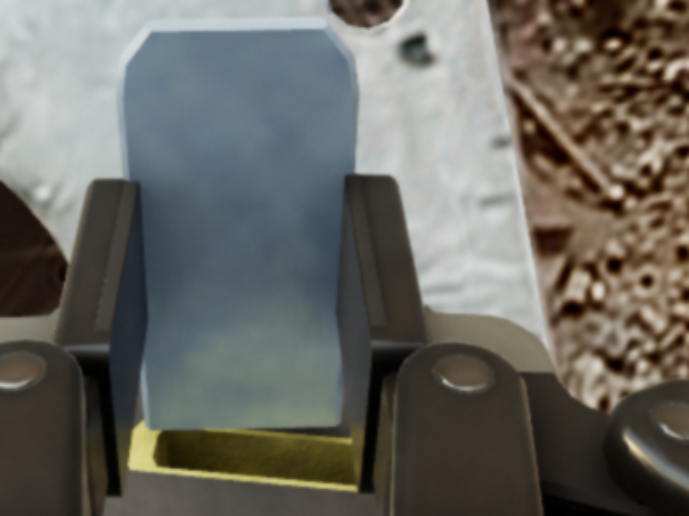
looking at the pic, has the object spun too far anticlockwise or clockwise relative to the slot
anticlockwise
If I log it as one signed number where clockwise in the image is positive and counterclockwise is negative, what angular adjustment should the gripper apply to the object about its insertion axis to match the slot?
7°
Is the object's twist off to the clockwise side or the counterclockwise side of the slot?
counterclockwise
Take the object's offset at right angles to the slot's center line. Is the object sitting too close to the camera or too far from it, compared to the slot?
Too far
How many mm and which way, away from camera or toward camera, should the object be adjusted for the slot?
4 mm toward the camera.
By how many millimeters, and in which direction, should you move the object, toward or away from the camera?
4 mm toward the camera
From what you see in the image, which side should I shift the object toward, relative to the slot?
The right
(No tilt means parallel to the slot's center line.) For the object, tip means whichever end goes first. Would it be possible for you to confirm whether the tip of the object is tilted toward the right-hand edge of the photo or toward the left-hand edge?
It is tilted toward the right-hand edge.
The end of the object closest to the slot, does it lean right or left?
It leans right.
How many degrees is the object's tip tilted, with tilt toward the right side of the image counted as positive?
2°
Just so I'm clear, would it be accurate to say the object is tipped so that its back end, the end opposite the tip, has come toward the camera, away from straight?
No
